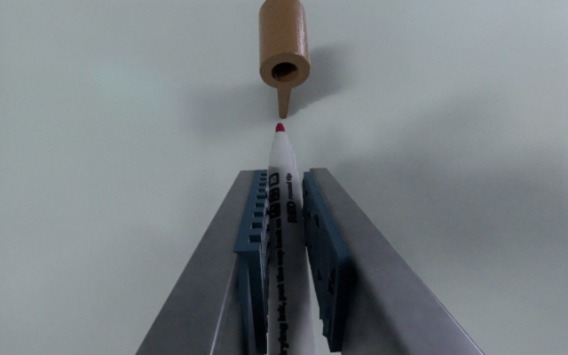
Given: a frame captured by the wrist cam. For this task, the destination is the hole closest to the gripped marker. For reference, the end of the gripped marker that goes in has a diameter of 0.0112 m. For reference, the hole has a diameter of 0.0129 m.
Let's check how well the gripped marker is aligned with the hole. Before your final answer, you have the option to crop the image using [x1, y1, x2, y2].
[200, 10, 410, 220]
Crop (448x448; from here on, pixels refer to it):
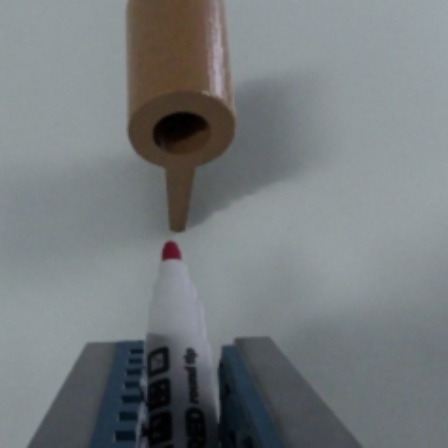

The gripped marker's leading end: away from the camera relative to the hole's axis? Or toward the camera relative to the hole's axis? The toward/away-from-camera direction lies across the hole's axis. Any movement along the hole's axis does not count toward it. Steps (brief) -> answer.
Leading end at [170, 242], hole at [181, 134]
Gap along the axis ≈ 24.4 mm
Pushed straight in, it lands at [166, 144]
Its miss has a component of 9.3 px away from the camera
Scale that way ≈ 3.2 px/mm
Offset = 9.3 / 3.2 = 2.9 mm
Final answer: Away

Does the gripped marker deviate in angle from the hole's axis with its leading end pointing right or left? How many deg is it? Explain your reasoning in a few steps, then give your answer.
Leading end at [170, 242]
30 mm back along its center line: [177, 364]
If it were straight, that would be at [176, 380]
The difference has a component of 2.3 px right
At about 5.34 px/mm, that's 2.3 / 5.34 = 0.4 mm
Its back end leans asin(0.4 / 30) = 1° that way, so its leading end points left
Final answer: Left, 1 deg

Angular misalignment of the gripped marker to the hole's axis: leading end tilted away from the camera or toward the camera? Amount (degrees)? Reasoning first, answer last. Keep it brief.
If it were straight, the gripped marker would be seen about 61° from end-on
It's seen about 45° from end-on
Its back end leans 61 - 45 = 16° toward the camera, so its leading end points away from the camera
Final answer: Away, 16 deg
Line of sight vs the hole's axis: 50 deg
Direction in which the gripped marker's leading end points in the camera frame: [-0.05, -0.86, 0.51]
